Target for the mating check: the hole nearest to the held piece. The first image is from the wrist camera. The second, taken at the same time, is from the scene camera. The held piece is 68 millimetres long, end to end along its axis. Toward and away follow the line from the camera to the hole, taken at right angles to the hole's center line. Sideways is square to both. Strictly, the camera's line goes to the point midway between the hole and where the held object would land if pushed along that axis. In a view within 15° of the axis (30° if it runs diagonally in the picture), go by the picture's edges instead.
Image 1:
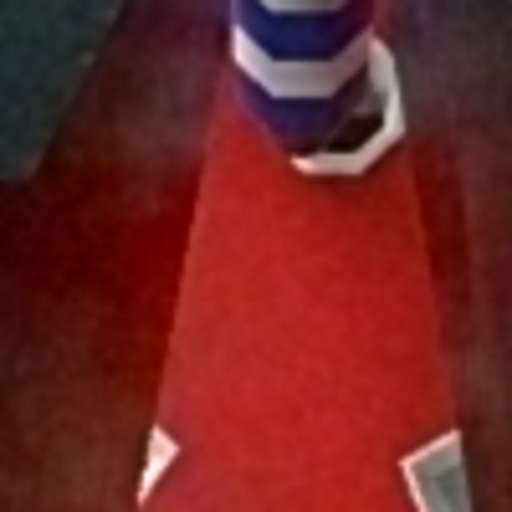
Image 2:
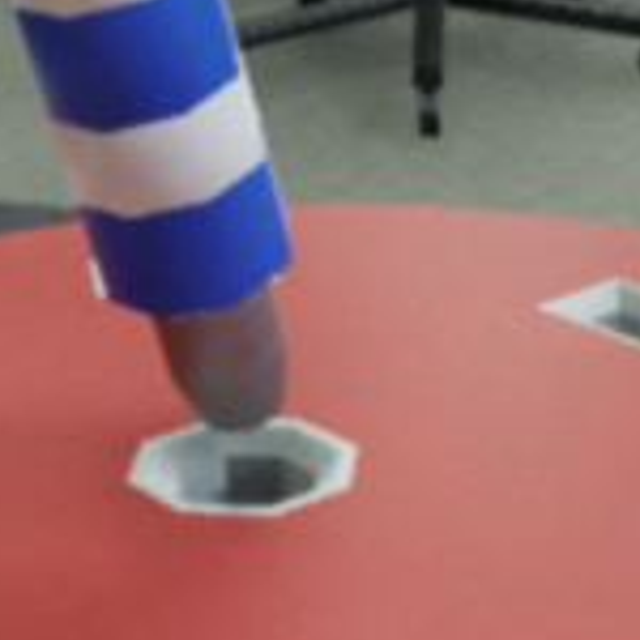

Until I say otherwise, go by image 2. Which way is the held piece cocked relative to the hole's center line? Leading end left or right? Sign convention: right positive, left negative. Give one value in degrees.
+11

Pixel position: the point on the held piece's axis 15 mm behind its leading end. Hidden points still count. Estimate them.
[185, 216]

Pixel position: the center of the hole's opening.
[242, 464]

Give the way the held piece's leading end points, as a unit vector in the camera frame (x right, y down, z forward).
[0.31, 0.89, 0.34]

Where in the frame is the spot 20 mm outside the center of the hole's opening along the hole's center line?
[218, 169]

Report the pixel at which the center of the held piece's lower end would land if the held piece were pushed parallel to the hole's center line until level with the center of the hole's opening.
[245, 432]

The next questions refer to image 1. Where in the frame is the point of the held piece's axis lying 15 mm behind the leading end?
[302, 55]

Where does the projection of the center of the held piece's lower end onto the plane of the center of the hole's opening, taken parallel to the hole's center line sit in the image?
[304, 138]

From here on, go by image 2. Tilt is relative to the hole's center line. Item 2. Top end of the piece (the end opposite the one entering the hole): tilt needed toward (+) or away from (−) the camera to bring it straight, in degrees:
-10°

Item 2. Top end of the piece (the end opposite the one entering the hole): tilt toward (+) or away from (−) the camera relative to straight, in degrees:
10°

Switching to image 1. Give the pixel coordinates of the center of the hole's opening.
[340, 103]

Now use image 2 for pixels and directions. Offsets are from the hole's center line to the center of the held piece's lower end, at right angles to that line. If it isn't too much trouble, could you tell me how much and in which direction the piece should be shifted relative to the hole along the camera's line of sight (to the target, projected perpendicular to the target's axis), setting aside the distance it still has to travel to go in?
4.9 mm toward the camera

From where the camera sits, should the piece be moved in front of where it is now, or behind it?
in front

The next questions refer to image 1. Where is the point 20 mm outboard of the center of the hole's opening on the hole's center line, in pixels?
[292, 1]

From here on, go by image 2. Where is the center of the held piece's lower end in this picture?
[243, 409]

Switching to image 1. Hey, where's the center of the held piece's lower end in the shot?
[301, 131]
